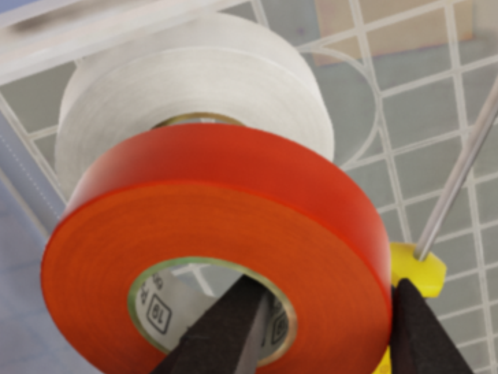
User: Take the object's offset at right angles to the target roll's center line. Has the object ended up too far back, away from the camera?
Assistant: Yes
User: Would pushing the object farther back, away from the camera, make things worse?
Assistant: Yes
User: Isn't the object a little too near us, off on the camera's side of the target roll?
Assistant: No
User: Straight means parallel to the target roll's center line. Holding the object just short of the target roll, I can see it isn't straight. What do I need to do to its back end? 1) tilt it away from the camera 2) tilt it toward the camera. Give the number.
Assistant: 1
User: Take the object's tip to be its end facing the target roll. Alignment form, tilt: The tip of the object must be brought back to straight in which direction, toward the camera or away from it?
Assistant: The tip must be brought back 3° toward the camera.
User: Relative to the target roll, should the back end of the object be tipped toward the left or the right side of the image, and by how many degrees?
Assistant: Toward the right side, 16 degrees
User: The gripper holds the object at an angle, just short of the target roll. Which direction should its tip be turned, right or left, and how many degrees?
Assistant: Left, 16 degrees
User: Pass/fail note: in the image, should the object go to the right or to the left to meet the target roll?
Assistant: To the left
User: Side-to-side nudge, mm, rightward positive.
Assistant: -4.3 mm
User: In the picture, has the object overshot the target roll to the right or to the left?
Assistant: It has overshot to the right.
